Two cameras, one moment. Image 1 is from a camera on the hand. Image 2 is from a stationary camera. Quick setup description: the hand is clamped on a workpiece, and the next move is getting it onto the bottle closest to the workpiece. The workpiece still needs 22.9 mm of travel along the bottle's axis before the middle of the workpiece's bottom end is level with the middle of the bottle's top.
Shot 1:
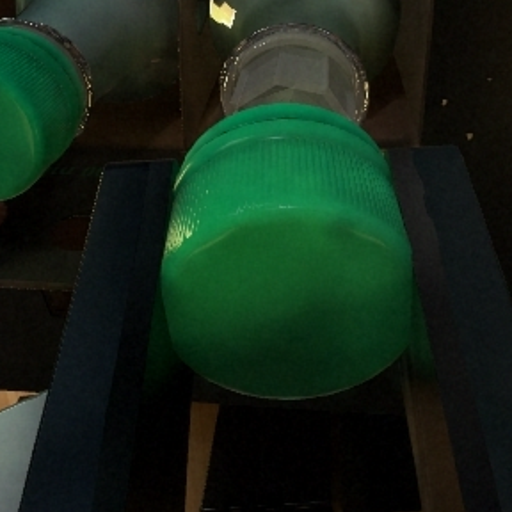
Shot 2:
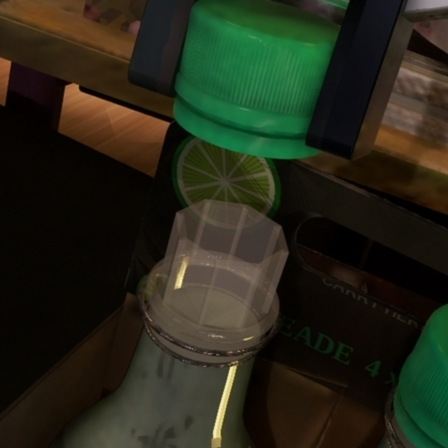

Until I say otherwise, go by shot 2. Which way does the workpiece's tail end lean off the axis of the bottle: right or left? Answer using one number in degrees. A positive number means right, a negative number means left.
-3.7

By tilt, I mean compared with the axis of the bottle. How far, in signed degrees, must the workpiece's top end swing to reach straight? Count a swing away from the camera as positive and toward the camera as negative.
-6.3°

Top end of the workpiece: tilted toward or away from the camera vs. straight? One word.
away

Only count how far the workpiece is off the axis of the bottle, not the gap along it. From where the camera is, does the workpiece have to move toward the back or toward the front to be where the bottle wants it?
back

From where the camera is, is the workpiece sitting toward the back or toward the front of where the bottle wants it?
front
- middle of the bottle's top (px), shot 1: (288, 139)
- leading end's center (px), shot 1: (284, 195)
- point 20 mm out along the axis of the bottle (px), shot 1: (279, 212)
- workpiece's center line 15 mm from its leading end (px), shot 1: (289, 291)
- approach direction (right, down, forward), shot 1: [0.09, -0.41, 0.91]
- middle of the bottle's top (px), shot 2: (232, 232)
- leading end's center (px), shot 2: (251, 126)
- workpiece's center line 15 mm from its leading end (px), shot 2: (270, 37)
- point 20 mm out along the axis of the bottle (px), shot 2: (261, 135)
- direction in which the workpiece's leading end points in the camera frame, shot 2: [-0.25, 0.89, 0.38]
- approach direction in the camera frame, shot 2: [-0.31, 0.83, 0.47]
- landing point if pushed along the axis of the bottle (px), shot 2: (217, 240)
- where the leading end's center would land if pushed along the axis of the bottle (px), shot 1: (293, 114)
